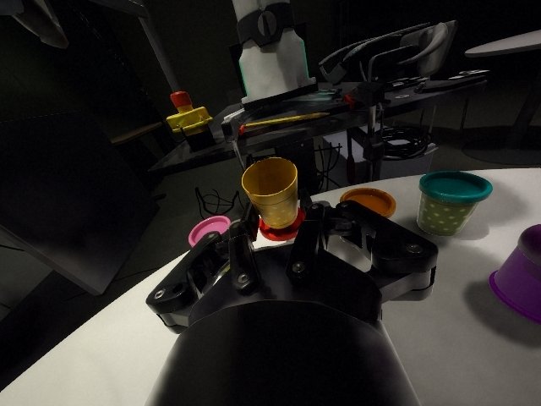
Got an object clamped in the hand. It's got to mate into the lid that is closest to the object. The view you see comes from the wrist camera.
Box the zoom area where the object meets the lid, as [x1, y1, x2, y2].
[220, 140, 360, 280]
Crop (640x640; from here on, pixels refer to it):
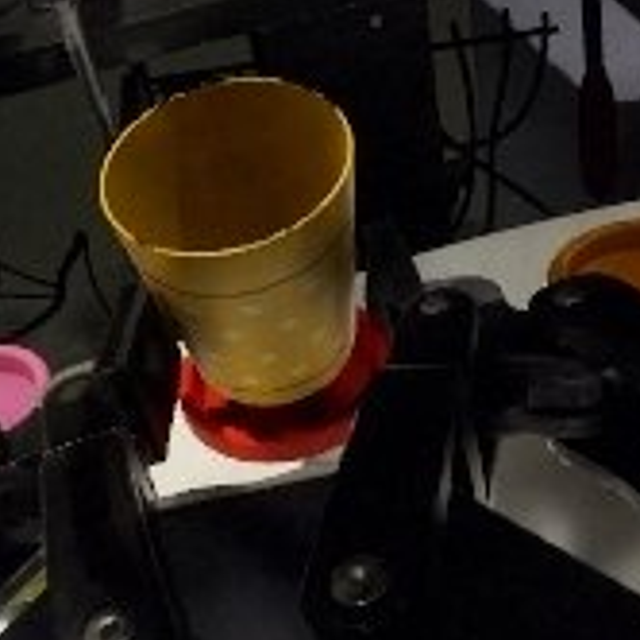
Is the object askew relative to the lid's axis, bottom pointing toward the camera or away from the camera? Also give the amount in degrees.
Away, 15 deg
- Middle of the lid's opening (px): [281, 361]
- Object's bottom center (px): [274, 338]
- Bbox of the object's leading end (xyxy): [195, 276, 355, 408]
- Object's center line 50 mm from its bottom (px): [230, 179]
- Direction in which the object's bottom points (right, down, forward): [0.20, 0.63, 0.75]
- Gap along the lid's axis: 6.6 mm
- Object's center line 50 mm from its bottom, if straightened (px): [221, 142]
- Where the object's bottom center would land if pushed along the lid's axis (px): [279, 360]
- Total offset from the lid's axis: 0.8 mm
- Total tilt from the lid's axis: 15 deg
